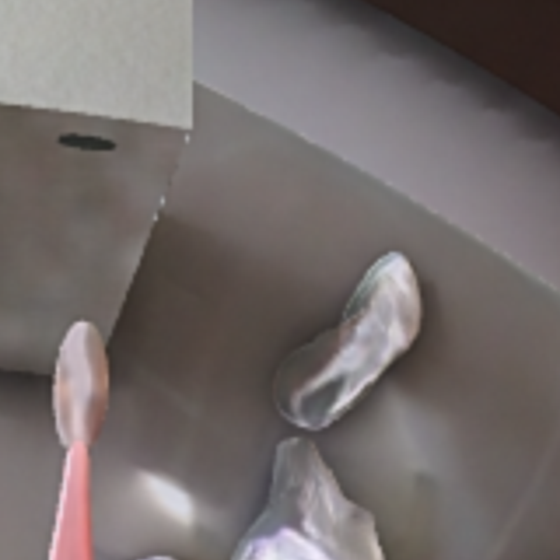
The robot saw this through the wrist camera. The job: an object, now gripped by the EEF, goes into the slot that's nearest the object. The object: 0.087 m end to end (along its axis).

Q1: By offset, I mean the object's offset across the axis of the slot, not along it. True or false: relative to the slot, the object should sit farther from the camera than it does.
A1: False
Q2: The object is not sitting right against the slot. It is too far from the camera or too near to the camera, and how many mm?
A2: Too far from the camera, by 7.0 mm.
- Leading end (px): (84, 324)
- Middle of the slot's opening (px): (87, 142)
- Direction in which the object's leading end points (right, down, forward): [0.04, -0.93, 0.35]
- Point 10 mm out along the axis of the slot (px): (81, 205)
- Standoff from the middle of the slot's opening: 2.32 cm
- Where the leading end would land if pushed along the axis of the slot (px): (95, 174)
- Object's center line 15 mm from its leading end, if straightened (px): (76, 437)
